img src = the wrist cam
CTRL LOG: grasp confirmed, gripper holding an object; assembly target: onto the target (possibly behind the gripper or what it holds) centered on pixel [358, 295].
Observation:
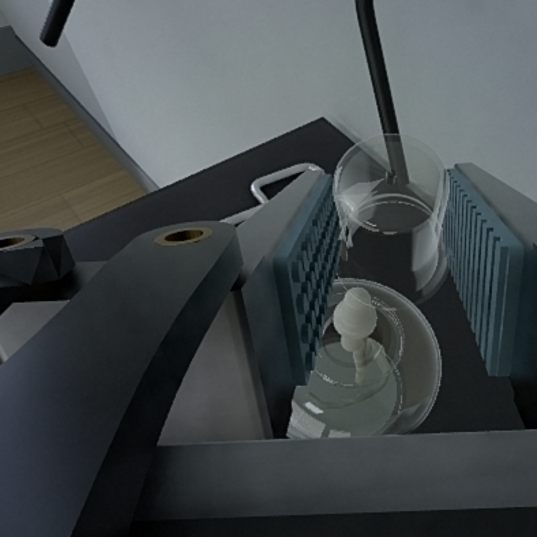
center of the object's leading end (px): (392, 254)
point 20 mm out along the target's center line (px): (362, 265)
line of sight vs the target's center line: 32°
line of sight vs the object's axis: 22°
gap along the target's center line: 37.9 mm
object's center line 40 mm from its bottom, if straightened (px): (417, 142)
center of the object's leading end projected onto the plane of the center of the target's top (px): (378, 316)
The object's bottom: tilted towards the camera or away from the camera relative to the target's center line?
away
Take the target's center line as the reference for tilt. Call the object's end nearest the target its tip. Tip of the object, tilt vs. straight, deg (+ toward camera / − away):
-16°
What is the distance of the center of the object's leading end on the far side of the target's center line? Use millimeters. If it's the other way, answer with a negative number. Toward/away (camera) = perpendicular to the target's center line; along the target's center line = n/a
-7.3
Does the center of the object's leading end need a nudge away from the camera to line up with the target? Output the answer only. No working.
yes
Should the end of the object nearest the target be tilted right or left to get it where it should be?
left
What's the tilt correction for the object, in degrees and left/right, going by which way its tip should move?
6° left
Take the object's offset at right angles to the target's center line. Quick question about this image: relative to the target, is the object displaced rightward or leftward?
It's displaced rightward.
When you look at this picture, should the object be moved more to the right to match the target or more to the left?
left
